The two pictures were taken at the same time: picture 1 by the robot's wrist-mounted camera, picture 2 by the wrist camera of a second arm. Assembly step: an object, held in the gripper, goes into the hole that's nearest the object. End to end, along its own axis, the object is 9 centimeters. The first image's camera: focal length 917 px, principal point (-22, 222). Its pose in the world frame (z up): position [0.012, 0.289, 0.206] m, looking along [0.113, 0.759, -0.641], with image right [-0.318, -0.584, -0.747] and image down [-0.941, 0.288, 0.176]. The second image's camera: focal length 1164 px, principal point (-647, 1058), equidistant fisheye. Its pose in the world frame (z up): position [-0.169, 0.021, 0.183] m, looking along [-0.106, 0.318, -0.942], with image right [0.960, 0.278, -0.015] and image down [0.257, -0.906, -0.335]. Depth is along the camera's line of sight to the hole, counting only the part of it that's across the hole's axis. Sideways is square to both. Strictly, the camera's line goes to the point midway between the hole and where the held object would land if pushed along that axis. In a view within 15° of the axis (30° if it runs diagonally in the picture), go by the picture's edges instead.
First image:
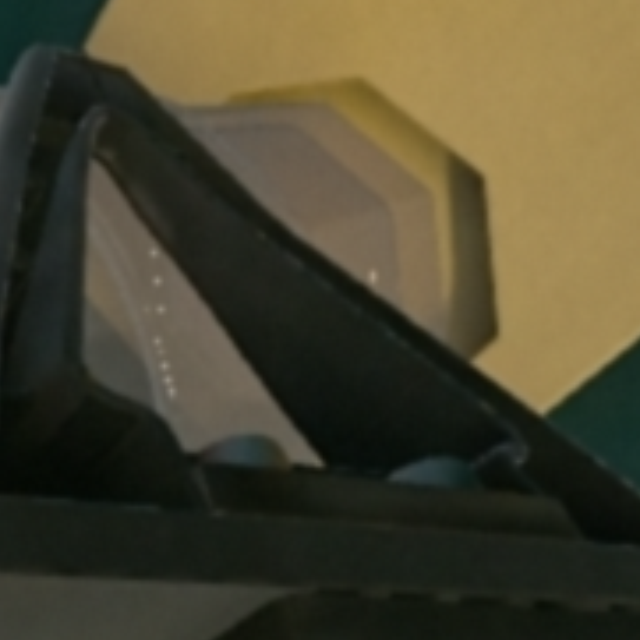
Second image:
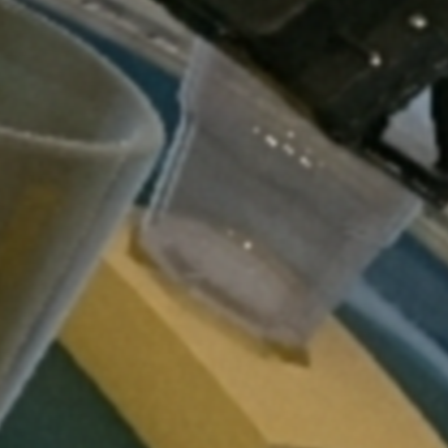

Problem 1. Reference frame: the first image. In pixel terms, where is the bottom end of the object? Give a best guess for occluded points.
(286, 260)
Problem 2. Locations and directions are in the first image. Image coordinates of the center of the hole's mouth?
(310, 255)
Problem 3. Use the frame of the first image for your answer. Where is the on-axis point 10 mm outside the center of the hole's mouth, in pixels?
(283, 265)
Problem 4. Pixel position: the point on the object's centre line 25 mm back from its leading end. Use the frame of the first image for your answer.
(213, 286)
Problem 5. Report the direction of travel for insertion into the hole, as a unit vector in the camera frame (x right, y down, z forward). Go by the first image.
[0.75, -0.18, 0.64]
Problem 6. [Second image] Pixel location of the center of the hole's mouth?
(220, 293)
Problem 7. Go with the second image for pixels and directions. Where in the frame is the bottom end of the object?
(222, 283)
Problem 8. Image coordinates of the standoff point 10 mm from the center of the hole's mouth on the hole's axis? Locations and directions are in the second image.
(233, 271)
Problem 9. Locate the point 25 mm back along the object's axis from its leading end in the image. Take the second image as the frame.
(254, 226)
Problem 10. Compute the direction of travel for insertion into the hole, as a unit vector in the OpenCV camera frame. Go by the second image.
[0.01, 0.34, 0.94]
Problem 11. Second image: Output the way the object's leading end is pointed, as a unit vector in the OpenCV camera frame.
[0.00, 0.34, 0.94]
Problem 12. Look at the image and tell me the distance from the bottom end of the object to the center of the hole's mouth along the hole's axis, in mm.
2.6
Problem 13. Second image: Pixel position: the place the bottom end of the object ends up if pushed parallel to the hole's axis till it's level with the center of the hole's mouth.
(219, 288)
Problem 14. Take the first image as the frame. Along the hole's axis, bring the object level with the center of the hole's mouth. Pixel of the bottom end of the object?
(292, 257)
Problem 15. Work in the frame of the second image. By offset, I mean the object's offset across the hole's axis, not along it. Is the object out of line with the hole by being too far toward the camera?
No
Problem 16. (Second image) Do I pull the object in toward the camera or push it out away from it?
Pull it in toward the camera, 3.7 mm.
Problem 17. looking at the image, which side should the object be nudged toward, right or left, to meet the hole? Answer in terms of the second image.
right
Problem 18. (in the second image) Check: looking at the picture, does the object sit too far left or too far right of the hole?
Too far left
